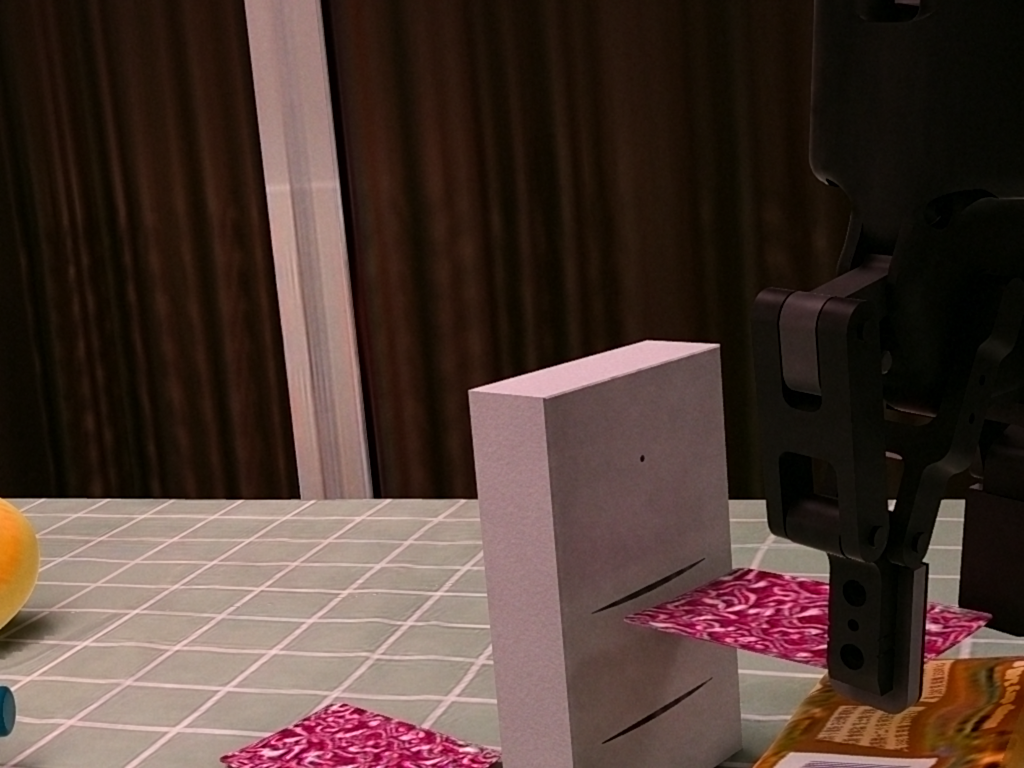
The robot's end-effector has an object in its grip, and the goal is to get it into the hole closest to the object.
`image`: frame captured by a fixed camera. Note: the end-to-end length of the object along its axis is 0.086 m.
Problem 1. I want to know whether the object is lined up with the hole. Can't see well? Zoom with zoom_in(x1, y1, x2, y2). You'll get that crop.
zoom_in(390, 178, 980, 768)
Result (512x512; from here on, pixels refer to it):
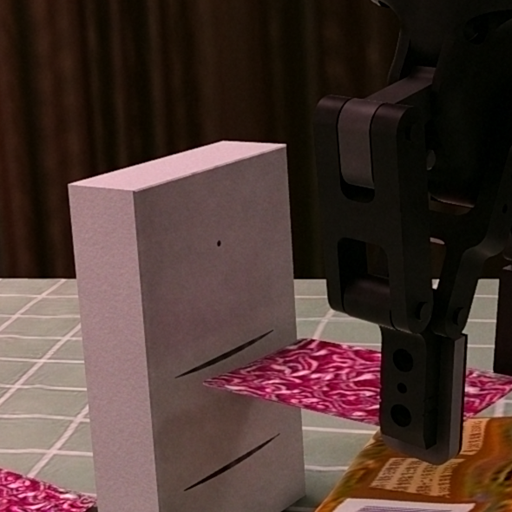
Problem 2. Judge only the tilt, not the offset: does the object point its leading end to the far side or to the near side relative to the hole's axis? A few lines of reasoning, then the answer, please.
If it were straight, the object would be seen about 55° from end-on
It's seen about 52° from end-on
Its tail end leans 55 - 52 = 3° to the near side, so its leading end points to the far side
Final answer: Far side
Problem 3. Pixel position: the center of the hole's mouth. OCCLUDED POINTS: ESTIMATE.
(226, 355)
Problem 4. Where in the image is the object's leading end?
(252, 360)
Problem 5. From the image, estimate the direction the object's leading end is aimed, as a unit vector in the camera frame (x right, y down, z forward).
[-0.70, -0.06, 0.71]
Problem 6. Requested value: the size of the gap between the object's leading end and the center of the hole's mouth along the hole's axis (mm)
11.3 mm
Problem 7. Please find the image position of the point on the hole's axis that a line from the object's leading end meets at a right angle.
(252, 360)
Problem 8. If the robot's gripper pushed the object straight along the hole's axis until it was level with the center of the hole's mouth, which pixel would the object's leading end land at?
(226, 355)
